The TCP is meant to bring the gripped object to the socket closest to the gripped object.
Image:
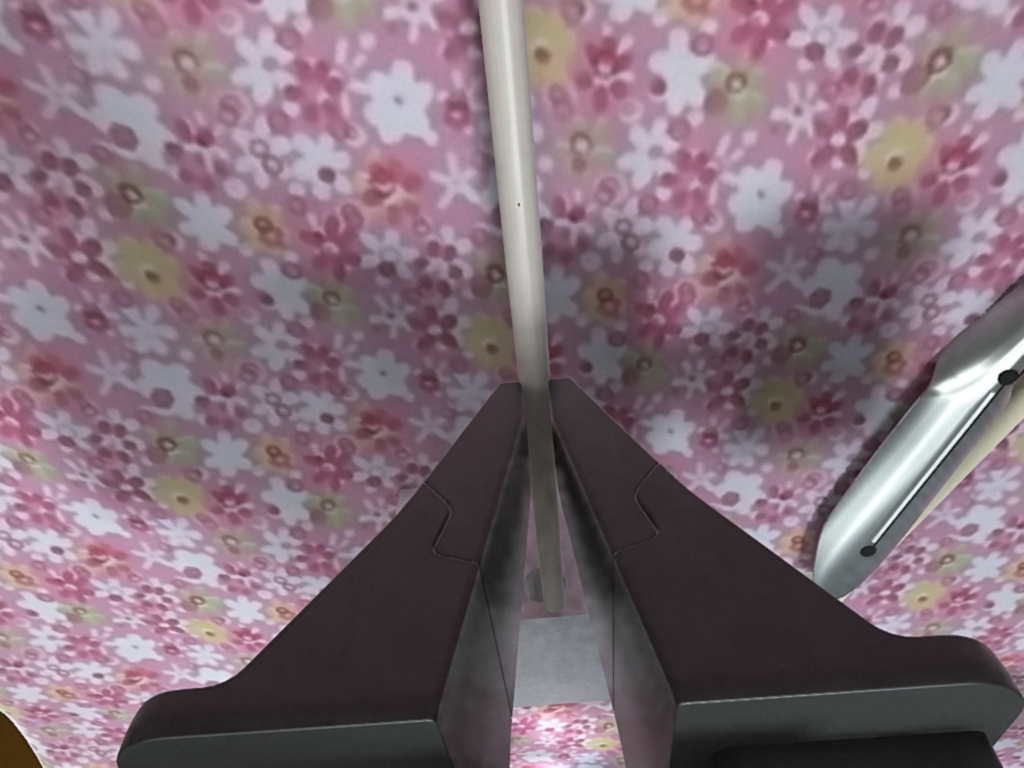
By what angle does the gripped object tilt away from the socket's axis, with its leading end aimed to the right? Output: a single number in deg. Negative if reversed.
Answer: -1
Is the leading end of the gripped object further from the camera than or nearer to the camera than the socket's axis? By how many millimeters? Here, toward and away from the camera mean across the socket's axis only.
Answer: nearer, 7.7 mm
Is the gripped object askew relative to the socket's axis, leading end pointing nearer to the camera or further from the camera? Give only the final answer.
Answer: nearer
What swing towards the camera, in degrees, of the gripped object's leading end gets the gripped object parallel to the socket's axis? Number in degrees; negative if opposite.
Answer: -9
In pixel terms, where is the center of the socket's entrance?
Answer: x=544, y=584
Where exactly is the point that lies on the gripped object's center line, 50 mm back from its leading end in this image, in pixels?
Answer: x=536, y=398
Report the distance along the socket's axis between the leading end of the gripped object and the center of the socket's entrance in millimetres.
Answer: 2.6 mm
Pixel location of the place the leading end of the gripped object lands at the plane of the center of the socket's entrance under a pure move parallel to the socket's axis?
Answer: x=555, y=613
